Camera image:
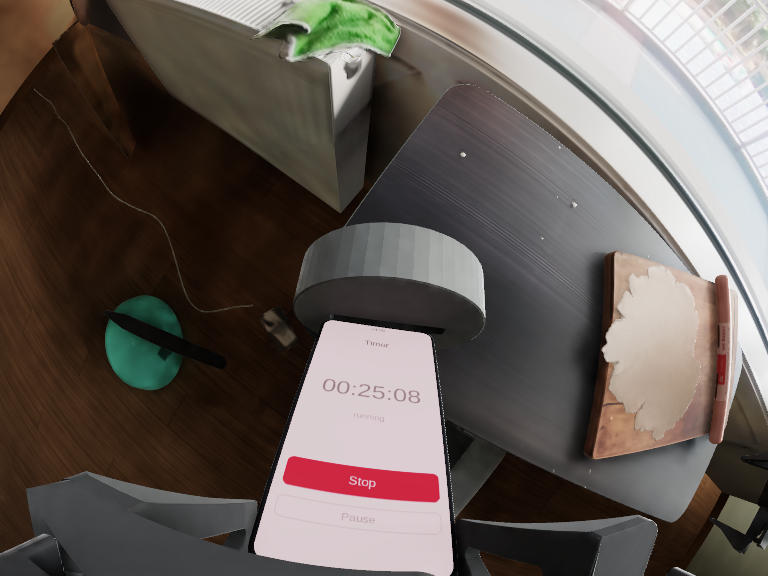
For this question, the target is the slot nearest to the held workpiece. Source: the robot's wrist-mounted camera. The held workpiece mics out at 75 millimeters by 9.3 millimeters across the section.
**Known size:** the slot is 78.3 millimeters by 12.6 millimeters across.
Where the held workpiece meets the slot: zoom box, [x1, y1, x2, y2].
[190, 186, 580, 576]
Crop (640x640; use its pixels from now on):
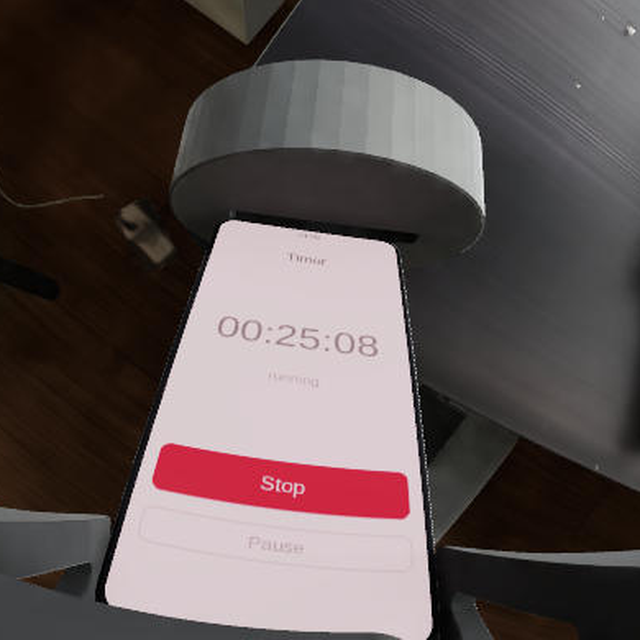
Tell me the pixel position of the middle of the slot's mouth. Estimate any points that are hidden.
(325, 228)
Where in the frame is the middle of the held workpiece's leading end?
(308, 236)
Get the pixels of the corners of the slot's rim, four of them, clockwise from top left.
(229, 209), (421, 234), (413, 244), (230, 221)
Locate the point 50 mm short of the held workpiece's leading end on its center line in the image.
(299, 320)
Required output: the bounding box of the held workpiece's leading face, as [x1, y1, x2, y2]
[227, 215, 390, 256]
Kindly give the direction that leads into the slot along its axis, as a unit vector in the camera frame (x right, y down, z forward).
[0.09, -0.88, 0.46]
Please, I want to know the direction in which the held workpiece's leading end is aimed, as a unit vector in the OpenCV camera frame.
[0.04, -0.45, 0.89]
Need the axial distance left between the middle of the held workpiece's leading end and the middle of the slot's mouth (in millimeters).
3.8 mm
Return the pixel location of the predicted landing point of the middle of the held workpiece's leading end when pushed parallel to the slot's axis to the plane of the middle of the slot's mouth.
(309, 228)
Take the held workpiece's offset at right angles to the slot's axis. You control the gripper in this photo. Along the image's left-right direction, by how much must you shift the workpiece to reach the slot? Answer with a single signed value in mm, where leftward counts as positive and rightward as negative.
-6.6 mm
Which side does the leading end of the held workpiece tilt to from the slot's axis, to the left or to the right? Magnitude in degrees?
Left, 1°
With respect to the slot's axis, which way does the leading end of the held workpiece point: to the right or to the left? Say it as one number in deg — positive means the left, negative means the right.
1
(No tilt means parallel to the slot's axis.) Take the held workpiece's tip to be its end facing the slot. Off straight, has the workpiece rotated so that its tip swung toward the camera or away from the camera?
Away from the camera
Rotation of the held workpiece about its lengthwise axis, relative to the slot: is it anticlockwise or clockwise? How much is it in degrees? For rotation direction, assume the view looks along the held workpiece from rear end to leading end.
Anticlockwise, 1°
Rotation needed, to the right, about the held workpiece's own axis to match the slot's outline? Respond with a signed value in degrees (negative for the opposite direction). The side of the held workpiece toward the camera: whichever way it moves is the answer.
1
